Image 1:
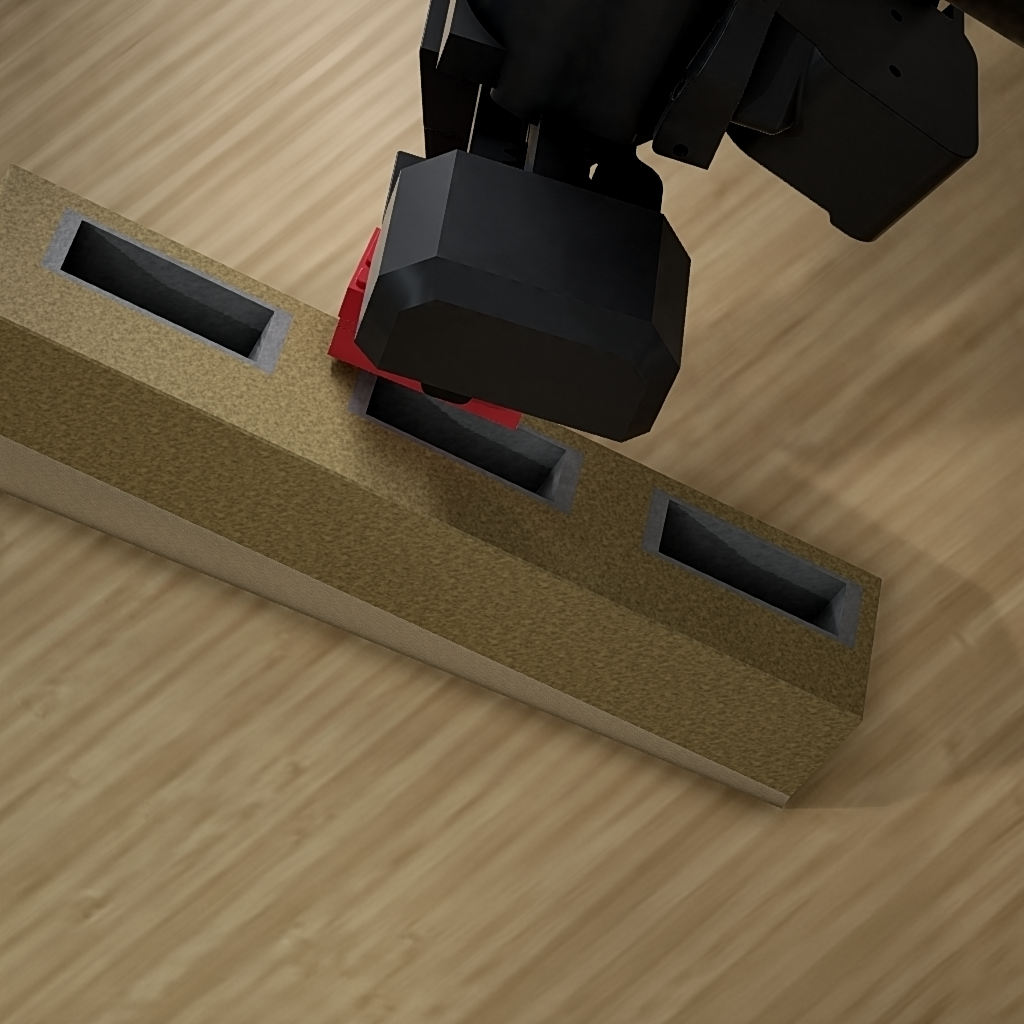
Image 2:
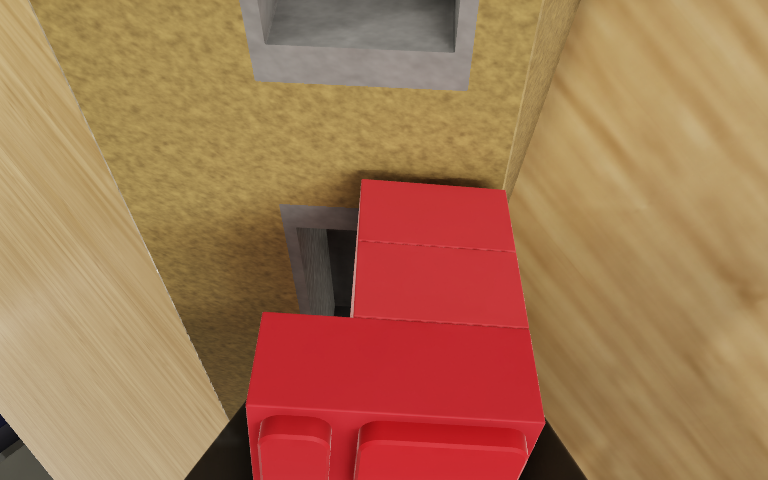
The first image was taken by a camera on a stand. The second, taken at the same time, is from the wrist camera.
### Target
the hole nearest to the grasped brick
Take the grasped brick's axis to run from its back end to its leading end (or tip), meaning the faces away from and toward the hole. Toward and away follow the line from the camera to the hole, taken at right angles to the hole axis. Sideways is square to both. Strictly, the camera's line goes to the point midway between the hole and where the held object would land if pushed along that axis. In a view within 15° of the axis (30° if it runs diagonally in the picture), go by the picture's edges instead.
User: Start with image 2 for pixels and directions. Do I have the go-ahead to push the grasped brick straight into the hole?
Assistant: No. Tilt the grasped brick's back end 3° to the left and 9° further from the camera, pivoting on its leading end. Roll it 5° anticlockwise, as seen from its back end. Move the grasped brick 5.7 mm to the left and 14.7 mm further from the camera. Then slide it straight in.

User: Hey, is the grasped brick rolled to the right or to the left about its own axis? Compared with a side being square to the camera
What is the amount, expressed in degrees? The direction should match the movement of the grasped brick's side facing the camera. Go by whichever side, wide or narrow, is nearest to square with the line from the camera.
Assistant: 7° right
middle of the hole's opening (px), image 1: [467, 432]
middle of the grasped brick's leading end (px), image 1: [429, 372]
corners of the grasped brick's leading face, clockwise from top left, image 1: [345, 314], [531, 389], [515, 430], [326, 354]
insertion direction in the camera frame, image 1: [-0.42, 0.57, 0.70]
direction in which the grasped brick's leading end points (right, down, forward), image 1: [-0.29, 0.67, 0.69]
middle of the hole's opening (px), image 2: [369, 327]
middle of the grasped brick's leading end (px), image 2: [409, 321]
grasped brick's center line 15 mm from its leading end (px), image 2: [410, 421]
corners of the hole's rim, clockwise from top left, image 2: [296, 227], [436, 235], [420, 396], [323, 390]
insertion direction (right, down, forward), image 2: [0.07, -0.80, 0.59]
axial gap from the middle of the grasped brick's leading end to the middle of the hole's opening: 6.7 mm
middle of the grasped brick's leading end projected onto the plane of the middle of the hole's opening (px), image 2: [411, 279]
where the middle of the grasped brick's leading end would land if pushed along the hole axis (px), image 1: [418, 389]

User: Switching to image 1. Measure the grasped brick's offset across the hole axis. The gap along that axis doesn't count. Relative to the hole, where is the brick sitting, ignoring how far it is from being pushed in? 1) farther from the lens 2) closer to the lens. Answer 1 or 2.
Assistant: 1

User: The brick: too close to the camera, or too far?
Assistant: Too far
